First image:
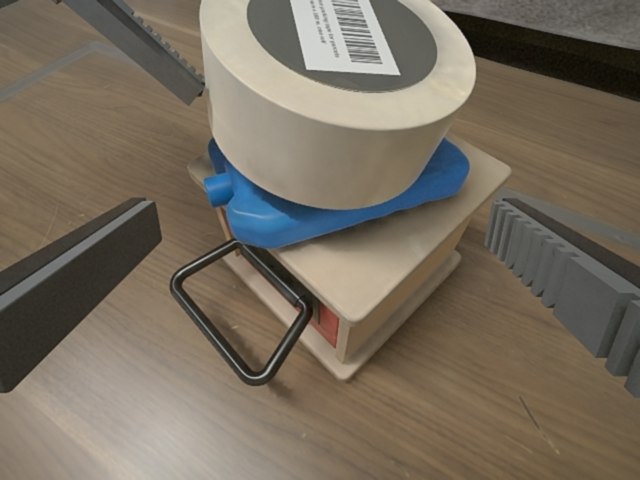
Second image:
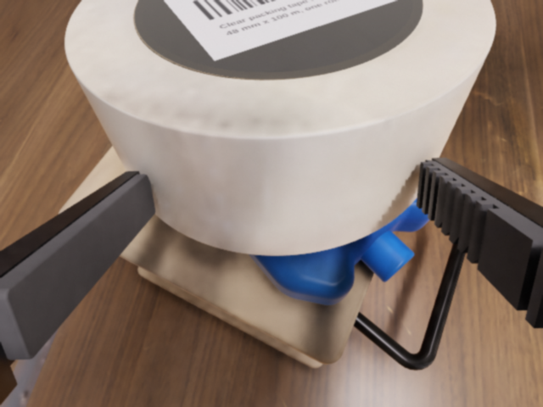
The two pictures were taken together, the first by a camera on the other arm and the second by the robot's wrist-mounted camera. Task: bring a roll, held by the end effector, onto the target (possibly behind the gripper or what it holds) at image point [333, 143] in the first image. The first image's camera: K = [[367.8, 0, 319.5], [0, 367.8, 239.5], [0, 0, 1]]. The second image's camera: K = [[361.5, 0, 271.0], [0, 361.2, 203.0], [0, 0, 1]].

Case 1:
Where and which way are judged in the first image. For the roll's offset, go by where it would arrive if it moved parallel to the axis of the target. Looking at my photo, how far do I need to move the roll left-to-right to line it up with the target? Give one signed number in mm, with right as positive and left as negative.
+6.0 mm

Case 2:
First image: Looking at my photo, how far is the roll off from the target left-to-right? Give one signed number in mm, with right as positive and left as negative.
-6.0 mm

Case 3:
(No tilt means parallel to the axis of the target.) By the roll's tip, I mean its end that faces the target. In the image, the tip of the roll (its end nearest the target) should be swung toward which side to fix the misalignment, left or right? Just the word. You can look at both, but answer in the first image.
right

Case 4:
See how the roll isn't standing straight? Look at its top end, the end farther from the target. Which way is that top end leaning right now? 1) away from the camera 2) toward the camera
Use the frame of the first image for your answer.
2

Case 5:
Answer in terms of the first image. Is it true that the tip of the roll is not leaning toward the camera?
Yes

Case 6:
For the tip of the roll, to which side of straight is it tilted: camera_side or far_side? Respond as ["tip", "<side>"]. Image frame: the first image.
["tip", "far_side"]

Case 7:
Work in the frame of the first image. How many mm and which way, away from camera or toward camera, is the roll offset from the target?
2.0 mm away from the camera.

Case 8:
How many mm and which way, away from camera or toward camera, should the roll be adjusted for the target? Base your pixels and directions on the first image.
2.0 mm toward the camera.
